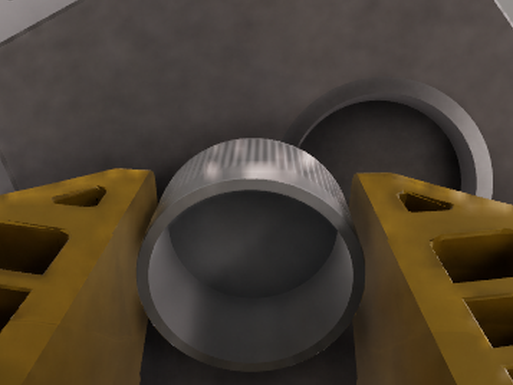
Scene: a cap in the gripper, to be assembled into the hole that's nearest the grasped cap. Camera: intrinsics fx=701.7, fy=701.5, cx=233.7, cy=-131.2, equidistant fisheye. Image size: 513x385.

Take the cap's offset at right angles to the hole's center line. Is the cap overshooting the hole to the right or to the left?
left
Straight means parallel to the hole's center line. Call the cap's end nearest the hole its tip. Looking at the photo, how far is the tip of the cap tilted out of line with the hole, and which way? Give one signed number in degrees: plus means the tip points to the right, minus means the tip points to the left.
-3°
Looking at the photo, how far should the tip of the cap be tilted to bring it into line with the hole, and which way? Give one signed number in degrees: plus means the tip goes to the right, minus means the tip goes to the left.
3°
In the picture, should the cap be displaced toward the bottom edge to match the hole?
No
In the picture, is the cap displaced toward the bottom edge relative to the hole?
Yes
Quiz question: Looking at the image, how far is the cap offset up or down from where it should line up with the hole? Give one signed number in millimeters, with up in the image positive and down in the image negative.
-4.7 mm
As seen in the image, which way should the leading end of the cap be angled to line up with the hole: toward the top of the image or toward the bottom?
bottom
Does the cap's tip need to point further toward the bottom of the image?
Yes
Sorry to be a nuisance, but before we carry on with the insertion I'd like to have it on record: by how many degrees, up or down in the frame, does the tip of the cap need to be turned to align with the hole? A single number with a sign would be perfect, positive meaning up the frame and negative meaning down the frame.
-18°
